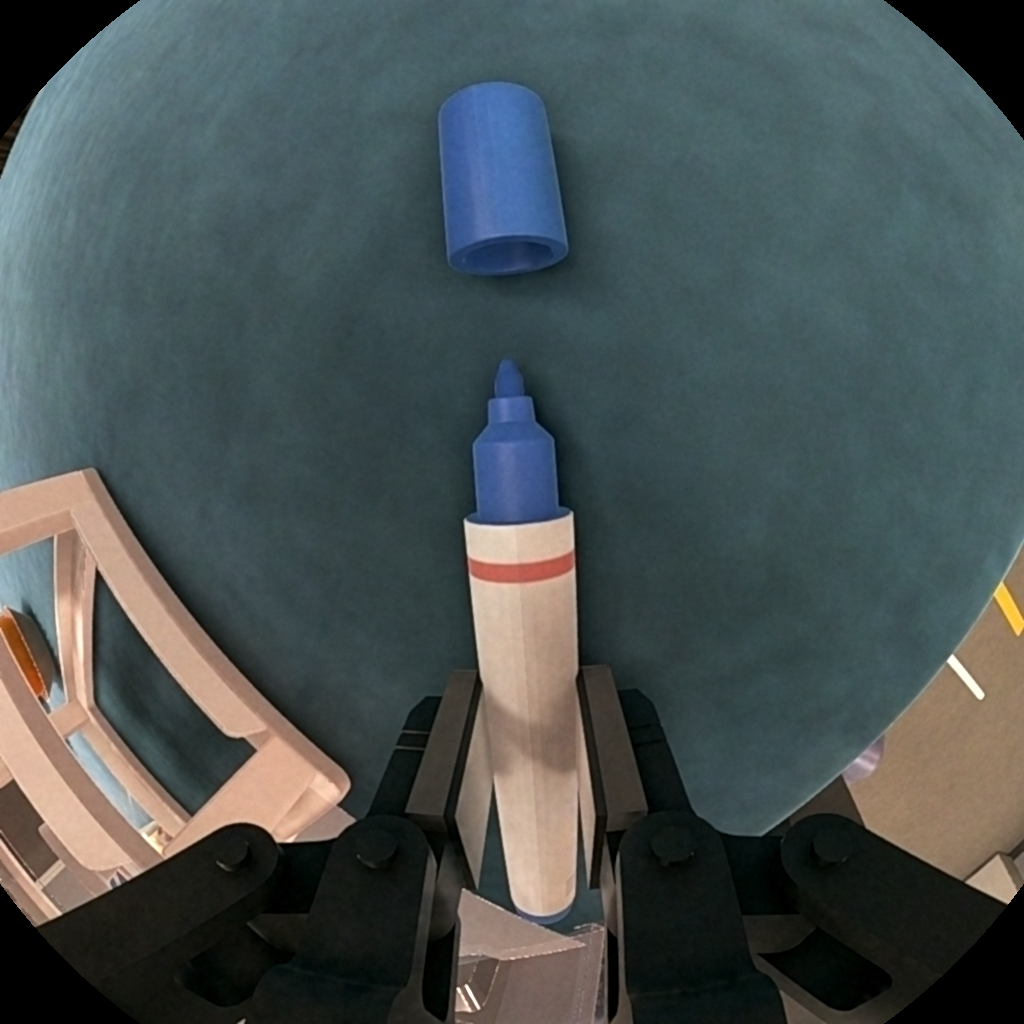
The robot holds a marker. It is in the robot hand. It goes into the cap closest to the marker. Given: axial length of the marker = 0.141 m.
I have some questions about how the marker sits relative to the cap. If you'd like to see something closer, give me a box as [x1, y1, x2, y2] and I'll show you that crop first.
[320, 150, 700, 530]
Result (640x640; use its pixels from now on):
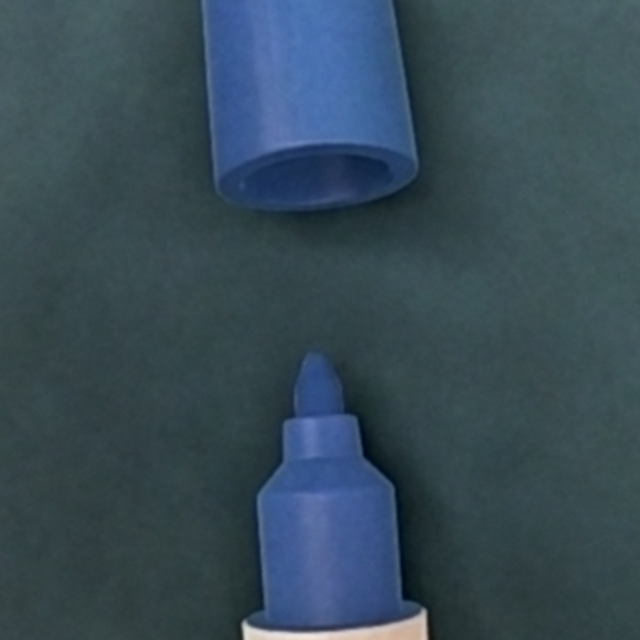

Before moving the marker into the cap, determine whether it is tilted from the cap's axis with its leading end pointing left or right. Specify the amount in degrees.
Right, 1°

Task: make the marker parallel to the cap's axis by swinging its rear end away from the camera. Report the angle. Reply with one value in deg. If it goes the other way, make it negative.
+4

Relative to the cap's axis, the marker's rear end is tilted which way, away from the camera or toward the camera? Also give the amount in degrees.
Toward, 4°

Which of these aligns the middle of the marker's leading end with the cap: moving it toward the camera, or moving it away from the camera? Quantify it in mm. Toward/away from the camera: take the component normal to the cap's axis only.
Toward, 3.7 mm

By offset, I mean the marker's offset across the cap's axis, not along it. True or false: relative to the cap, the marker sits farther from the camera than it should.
True

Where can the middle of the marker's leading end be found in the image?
(315, 353)

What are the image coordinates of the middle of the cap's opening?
(317, 181)

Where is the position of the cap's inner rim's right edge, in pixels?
(391, 176)

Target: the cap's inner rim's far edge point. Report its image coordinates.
(318, 203)

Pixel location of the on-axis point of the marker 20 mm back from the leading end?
(330, 556)

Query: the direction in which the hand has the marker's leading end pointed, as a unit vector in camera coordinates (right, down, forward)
[-0.07, -0.98, -0.16]

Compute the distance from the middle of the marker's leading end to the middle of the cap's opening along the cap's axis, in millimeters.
16.4 mm

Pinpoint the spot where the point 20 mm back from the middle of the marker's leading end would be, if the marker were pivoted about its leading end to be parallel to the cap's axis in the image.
(335, 554)

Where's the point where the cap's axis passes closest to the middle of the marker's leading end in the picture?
(334, 346)

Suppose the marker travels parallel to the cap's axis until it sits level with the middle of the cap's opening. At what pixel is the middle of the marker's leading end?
(299, 195)

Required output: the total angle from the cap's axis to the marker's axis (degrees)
5°
